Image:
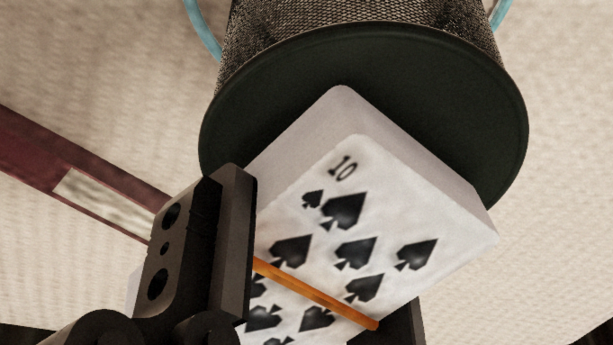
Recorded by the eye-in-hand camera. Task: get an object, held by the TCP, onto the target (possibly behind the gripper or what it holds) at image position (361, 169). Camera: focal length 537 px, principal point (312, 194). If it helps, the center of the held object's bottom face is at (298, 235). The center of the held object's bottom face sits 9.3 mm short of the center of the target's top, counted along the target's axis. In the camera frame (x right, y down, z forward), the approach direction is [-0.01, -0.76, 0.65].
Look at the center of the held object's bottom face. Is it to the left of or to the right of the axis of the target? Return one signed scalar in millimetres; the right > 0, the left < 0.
-17.7
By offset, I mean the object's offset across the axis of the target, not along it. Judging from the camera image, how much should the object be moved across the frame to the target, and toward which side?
17.7 mm toward the right
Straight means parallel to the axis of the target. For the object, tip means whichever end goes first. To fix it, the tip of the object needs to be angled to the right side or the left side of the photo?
It needs to be angled to the right side.
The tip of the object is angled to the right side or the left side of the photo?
It is angled to the left side.
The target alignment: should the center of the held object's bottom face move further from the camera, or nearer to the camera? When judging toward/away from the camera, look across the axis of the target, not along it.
nearer
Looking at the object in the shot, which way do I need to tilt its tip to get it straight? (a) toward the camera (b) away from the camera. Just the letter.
a
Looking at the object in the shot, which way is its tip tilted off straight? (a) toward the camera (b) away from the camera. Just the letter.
b
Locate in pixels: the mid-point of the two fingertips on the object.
(307, 249)
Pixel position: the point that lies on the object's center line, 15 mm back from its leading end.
(305, 278)
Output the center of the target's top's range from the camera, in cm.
14.2 cm
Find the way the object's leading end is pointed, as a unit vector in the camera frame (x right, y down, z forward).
[-0.14, -0.68, 0.72]
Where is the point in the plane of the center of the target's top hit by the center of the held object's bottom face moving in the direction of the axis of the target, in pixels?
(298, 208)
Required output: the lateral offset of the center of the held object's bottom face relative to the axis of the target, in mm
23.6
